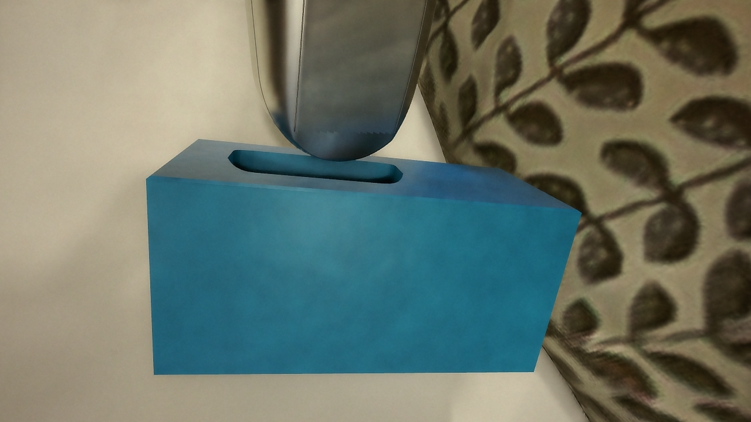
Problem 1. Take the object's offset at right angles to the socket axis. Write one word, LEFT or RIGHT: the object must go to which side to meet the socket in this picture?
LEFT

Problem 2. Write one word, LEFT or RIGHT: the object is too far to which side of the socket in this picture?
RIGHT

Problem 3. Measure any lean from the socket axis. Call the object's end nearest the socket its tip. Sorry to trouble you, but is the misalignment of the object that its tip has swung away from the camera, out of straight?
Yes

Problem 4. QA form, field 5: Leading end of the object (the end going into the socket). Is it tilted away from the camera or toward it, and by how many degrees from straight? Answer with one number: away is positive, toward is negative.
6°

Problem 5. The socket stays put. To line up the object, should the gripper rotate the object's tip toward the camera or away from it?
Rotate the tip 6° toward the camera.
